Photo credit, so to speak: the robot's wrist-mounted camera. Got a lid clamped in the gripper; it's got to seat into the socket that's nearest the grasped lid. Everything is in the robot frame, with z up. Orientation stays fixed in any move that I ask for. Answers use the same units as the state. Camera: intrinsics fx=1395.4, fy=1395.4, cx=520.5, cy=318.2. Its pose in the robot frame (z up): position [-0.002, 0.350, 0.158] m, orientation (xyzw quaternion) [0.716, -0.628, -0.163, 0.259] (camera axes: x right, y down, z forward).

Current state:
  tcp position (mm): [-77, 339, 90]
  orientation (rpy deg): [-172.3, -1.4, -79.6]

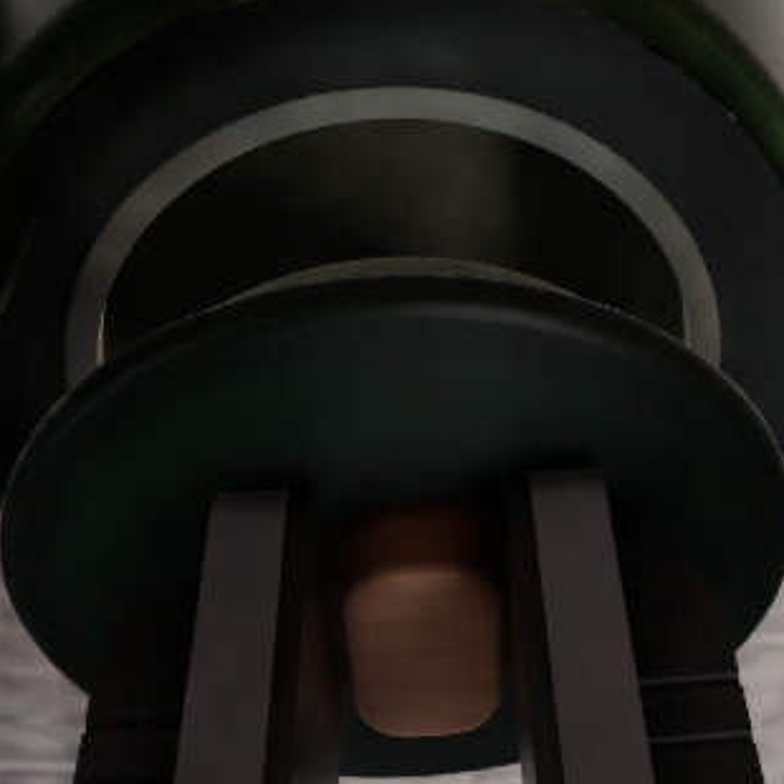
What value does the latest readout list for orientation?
[-172.3, -1.4, -79.6]

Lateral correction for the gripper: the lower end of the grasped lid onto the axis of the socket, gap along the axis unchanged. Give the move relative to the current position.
[0, 0, 0]

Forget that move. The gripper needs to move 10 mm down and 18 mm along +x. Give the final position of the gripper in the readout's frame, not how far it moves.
[-59, 339, 80]
